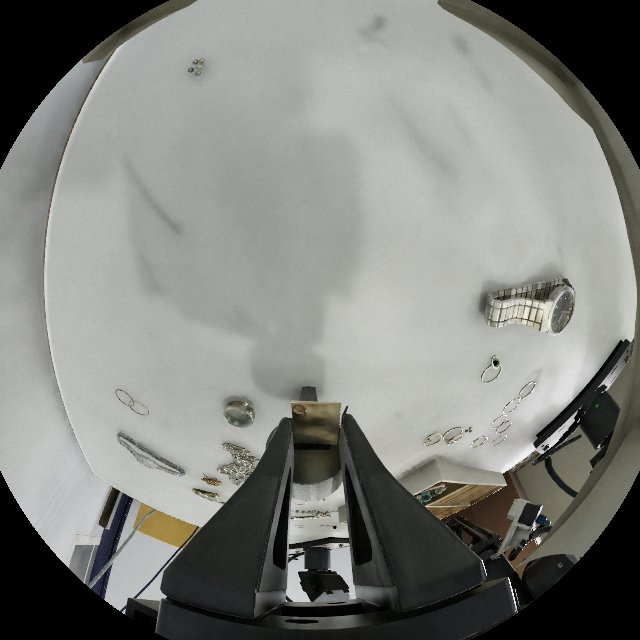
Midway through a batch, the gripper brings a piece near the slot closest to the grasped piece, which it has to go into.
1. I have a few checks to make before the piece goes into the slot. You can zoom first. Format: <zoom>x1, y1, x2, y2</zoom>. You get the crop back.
<zoom>240, 360, 360, 480</zoom>
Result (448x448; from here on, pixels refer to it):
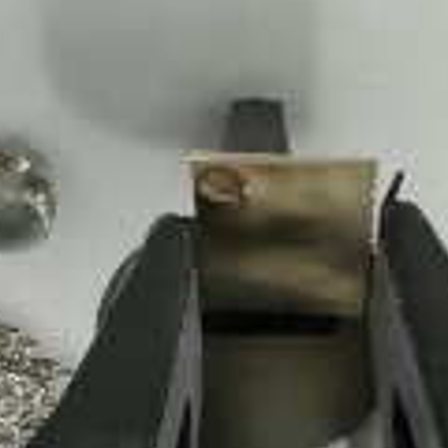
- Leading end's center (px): [284, 310]
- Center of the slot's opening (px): [252, 323]
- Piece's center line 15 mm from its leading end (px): [278, 242]
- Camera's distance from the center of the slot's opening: 11.7 cm
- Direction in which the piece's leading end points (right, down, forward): [0.04, 0.86, 0.50]
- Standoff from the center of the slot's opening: 1.6 mm
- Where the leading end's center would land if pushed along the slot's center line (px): [284, 316]
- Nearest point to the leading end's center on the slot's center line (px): [251, 316]
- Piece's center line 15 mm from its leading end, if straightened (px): [285, 240]
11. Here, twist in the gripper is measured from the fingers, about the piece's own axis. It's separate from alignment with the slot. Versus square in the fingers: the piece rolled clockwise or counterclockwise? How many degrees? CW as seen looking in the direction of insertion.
5° clockwise
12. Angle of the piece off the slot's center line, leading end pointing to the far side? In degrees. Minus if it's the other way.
1
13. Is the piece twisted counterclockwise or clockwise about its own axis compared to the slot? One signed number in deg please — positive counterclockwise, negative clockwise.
-5
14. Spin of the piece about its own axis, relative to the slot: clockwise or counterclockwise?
Clockwise
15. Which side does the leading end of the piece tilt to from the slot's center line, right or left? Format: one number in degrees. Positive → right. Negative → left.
3
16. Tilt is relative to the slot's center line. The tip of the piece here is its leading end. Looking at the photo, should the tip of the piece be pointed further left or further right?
It should be pointed further left.
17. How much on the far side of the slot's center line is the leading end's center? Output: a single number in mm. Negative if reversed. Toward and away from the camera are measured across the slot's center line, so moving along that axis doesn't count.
0.9
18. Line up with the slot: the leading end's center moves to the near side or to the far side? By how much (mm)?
0.9 mm to the near side
